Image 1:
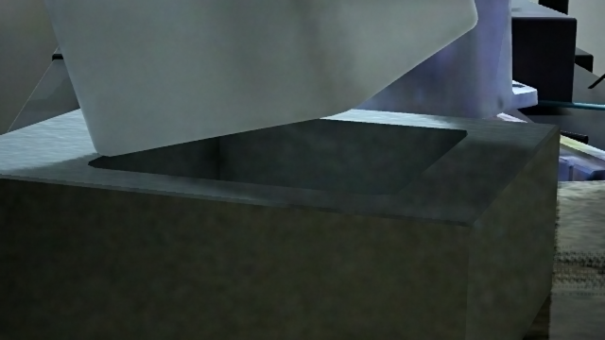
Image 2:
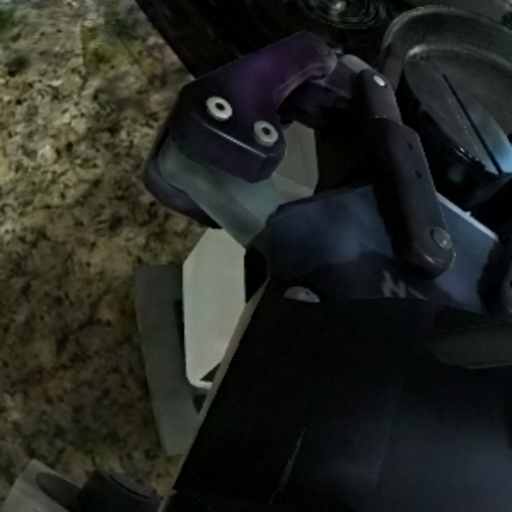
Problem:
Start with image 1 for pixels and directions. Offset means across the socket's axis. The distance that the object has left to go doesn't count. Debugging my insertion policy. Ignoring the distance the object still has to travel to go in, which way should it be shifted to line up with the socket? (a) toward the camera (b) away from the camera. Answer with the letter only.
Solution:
b
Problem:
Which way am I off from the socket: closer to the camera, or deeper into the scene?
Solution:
Closer to the camera.
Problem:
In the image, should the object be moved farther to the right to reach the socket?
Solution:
No
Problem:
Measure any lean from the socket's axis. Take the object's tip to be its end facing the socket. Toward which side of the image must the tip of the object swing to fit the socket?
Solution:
Left
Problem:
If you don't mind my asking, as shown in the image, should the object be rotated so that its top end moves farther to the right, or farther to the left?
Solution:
Its top end should move 18° farther to the right.
